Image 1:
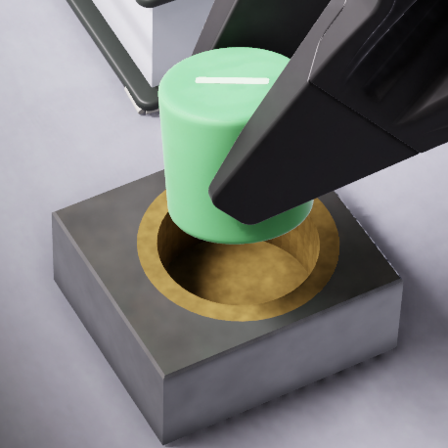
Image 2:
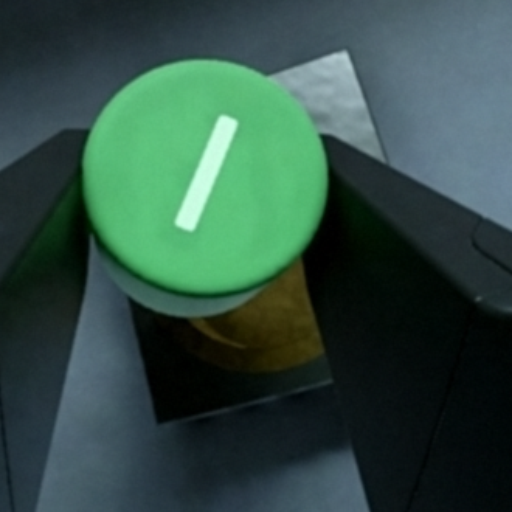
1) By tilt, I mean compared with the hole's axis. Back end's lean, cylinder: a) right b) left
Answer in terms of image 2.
a
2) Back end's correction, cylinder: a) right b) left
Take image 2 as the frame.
b
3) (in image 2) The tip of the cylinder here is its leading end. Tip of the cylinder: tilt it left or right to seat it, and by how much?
Right by 16°
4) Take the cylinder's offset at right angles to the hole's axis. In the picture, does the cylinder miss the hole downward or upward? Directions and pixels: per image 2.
It misses upward in the picture.
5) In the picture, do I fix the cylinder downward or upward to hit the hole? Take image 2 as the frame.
Fix it downward in the picture.
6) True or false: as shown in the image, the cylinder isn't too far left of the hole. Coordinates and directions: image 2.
False
